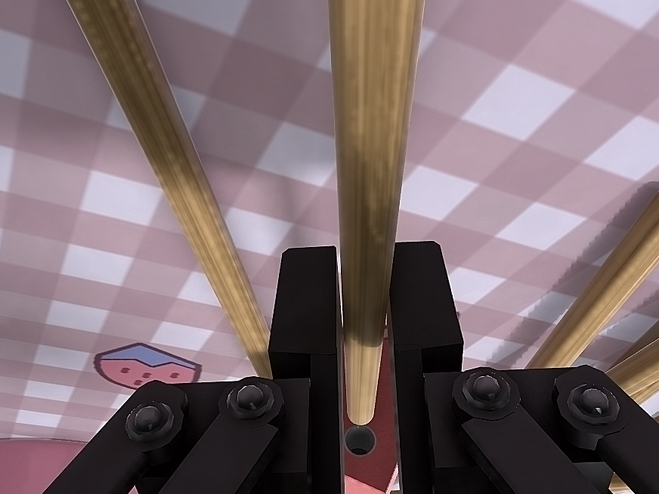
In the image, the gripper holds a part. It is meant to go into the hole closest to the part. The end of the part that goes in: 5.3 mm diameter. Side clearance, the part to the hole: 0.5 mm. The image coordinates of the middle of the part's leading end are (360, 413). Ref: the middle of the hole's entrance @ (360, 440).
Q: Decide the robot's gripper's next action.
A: Swing the part's rear end 5 deg further from the camera, pivoting on its leading end. Then slide it straight in.
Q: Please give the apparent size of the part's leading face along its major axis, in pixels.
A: 26 px
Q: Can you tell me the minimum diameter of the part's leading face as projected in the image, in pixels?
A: 26 px
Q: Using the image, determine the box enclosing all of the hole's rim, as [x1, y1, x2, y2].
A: [345, 426, 374, 455]
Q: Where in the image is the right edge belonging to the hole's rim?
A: (374, 441)
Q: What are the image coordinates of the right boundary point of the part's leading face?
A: (373, 415)
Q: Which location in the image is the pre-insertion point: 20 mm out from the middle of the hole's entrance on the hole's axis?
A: (363, 407)
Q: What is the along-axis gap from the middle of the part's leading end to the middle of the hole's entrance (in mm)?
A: 17 mm
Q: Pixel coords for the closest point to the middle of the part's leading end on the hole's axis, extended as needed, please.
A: (362, 412)
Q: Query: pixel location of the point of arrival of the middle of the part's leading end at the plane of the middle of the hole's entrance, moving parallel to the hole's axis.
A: (358, 441)
